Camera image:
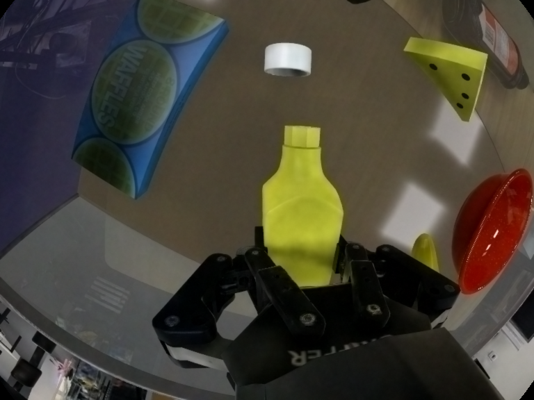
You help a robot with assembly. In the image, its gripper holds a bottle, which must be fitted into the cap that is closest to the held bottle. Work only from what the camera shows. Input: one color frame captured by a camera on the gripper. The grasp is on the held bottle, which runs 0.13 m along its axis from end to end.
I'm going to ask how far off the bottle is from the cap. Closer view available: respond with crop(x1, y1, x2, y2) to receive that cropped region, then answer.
crop(180, 0, 440, 260)
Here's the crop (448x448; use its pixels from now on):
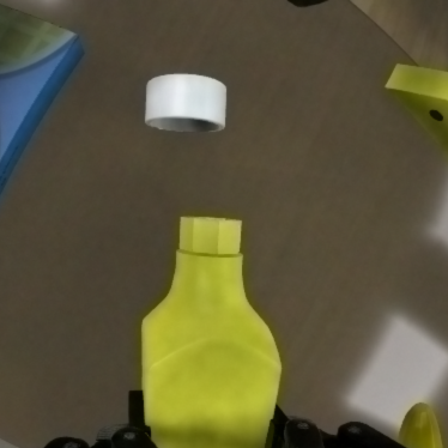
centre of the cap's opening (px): (185, 125)
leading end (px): (211, 218)
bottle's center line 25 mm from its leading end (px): (208, 287)
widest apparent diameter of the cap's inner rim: 70 px
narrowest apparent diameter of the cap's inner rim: 13 px
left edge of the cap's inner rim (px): (150, 124)
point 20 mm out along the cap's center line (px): (182, 182)
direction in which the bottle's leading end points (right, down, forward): [0.02, -0.93, -0.37]
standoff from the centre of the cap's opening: 32 mm
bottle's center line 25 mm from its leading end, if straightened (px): (207, 287)
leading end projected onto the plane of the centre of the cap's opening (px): (215, 128)
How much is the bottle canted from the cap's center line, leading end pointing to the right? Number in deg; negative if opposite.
-1
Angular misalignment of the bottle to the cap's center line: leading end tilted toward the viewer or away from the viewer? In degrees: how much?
0°
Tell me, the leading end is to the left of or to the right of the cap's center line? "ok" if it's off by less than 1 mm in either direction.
right
